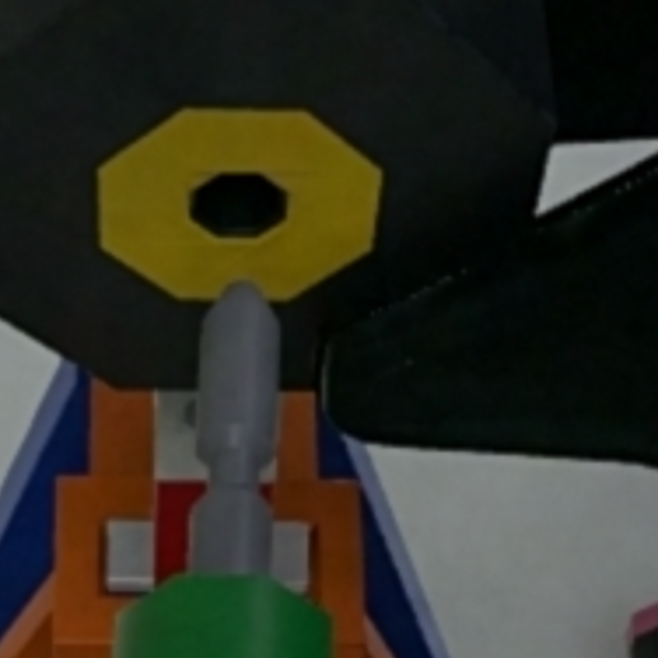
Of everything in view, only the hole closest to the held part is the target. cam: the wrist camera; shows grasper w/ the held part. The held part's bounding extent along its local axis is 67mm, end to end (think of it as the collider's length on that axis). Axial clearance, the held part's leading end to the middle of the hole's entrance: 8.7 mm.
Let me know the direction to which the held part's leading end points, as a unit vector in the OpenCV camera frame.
[0.03, -0.85, 0.53]
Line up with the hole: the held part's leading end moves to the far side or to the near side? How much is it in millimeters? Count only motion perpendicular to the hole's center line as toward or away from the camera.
0.5 mm to the far side
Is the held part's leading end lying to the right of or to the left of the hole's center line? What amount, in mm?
0.0 mm
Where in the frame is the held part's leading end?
x=242, y=291
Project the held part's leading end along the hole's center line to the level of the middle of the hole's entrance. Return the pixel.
x=239, y=203
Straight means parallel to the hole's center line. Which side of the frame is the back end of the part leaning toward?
Left
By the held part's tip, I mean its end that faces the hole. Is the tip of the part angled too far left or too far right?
Too far right
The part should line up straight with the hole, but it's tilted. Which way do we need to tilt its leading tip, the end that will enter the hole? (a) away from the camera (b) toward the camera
b
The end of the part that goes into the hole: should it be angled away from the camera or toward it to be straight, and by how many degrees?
Toward the camera, 6°
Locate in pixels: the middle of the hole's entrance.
x=238, y=208
